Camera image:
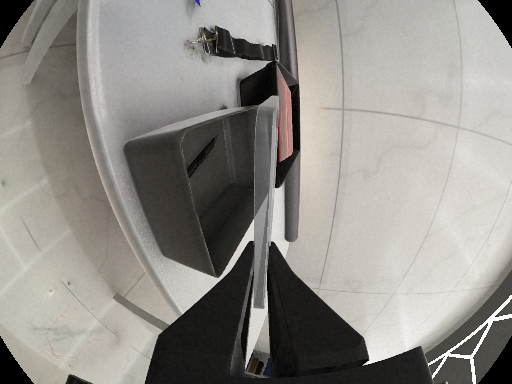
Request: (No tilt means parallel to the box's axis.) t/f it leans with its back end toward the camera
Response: false
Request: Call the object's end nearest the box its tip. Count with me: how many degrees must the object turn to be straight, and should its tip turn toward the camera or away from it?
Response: 13 degrees, away from the camera.
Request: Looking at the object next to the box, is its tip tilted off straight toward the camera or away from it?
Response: Its tip is tilted off toward the camera.
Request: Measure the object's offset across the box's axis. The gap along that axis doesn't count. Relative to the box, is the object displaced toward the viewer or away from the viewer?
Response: Toward the viewer
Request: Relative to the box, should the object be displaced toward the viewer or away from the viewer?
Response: Away from the viewer
